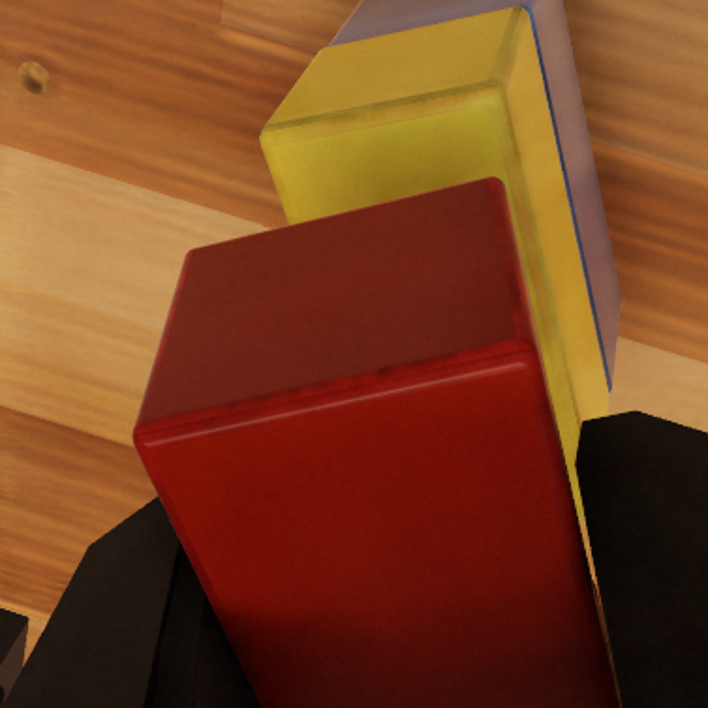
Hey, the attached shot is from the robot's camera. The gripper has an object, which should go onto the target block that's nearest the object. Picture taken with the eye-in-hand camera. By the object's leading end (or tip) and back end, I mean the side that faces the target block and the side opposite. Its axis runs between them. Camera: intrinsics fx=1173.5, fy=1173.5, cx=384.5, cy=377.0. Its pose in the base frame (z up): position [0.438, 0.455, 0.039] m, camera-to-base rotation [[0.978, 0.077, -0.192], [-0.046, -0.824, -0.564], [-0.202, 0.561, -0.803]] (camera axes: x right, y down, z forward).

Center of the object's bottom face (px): (419, 463)
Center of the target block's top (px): (440, 344)
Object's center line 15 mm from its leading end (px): (423, 564)
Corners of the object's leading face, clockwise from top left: (182, 245), (501, 167), (607, 635), (359, 680)
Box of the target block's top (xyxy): [250, 83, 603, 541]
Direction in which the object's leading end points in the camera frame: [0.00, -0.56, 0.83]
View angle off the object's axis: 38 degrees
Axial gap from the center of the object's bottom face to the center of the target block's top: 23 mm
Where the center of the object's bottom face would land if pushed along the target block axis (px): (453, 344)

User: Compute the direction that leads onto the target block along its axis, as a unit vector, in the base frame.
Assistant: [0.00, 0.00, -1.00]

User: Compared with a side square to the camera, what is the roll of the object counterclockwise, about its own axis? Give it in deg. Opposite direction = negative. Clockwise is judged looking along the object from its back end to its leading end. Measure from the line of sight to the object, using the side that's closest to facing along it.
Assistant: 12

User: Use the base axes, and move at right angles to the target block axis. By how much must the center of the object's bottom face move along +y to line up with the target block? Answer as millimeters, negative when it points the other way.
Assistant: 0

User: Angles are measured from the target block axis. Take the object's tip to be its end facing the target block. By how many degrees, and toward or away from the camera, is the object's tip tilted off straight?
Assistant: 3 degrees, away from the camera.

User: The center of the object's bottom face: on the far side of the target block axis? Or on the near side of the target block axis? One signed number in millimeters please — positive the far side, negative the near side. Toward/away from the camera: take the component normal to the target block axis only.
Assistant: -1

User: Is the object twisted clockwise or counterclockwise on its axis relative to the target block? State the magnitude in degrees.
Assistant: Clockwise, 1 degree

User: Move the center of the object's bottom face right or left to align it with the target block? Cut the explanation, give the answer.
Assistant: Left

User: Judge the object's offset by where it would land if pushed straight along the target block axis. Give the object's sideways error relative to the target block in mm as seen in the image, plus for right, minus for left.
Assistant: +1 mm
